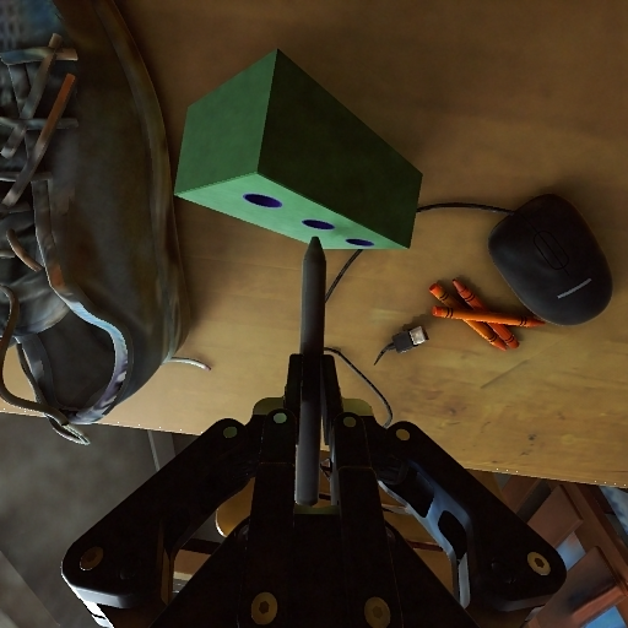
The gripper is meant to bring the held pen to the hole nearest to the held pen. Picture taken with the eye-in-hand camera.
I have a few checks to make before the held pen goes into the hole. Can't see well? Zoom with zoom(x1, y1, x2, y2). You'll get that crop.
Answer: zoom(250, 190, 390, 330)
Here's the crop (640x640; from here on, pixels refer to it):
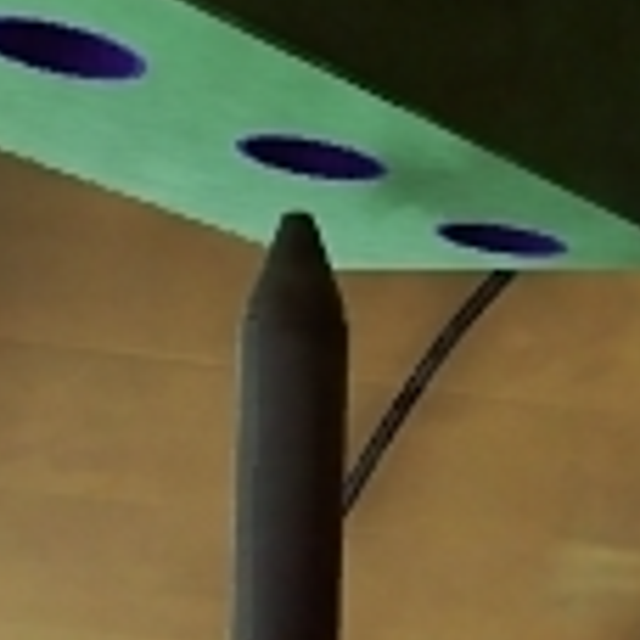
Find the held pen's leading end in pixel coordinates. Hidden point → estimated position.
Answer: [298, 210]
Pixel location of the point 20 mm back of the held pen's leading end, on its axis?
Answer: [292, 393]
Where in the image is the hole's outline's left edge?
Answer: [242, 146]
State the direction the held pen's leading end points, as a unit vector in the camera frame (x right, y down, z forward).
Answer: [0.03, -1.00, -0.01]
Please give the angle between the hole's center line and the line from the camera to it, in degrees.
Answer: 76
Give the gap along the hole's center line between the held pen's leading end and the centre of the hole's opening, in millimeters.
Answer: 5.6
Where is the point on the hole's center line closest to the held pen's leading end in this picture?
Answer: [303, 209]
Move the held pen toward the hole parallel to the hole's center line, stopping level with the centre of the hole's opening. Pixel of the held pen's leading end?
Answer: [307, 159]
